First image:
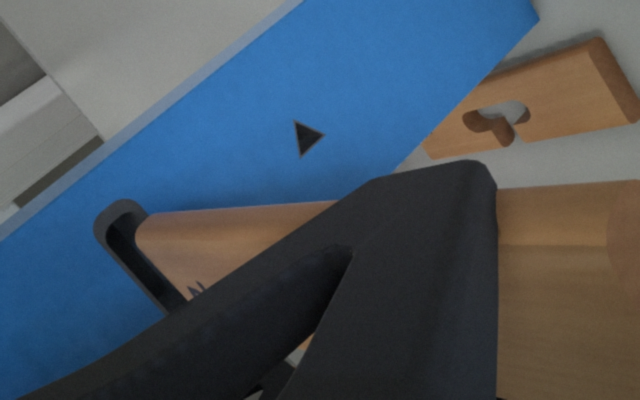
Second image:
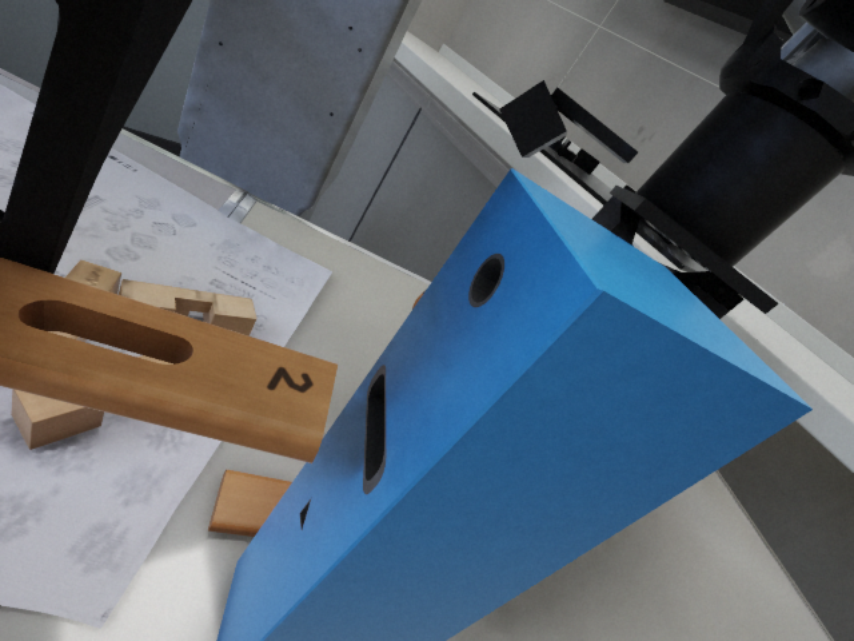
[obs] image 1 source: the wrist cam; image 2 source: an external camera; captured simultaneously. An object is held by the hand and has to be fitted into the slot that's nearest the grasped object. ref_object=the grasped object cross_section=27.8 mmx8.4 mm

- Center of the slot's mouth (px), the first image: (161,270)
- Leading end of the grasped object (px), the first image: (191,272)
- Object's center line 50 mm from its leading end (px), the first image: (355,289)
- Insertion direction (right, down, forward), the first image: [-0.49, 0.02, 0.87]
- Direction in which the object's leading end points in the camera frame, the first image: [-0.60, 0.04, 0.80]
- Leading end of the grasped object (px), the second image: (325,409)
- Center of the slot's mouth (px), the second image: (375,422)
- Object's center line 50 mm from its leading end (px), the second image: (88,341)
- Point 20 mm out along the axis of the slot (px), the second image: (295,397)
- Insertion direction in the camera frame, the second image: [0.85, 0.37, 0.37]
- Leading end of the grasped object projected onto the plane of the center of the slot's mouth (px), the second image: (371,423)
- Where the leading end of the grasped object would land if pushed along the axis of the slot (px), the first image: (172,268)
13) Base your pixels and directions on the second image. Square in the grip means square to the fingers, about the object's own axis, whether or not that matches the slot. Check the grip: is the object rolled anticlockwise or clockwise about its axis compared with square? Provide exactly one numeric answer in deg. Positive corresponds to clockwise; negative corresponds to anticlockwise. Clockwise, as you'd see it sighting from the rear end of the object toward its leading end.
-1
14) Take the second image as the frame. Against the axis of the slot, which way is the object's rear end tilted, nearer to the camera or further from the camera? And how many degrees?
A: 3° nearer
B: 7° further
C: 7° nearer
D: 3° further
B
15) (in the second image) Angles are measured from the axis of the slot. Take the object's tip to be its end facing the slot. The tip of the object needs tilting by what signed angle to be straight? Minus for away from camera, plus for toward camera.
-7°
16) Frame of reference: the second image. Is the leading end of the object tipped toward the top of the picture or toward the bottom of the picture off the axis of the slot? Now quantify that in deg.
Up, 1°
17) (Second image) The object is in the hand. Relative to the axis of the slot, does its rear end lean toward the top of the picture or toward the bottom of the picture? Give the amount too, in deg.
Down, 1°
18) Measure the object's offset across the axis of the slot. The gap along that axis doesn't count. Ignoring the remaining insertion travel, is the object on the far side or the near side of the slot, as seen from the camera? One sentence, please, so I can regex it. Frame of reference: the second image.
It is on the far side.
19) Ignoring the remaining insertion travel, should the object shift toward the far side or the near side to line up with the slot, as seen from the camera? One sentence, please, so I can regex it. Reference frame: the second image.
It should shift toward the near side.
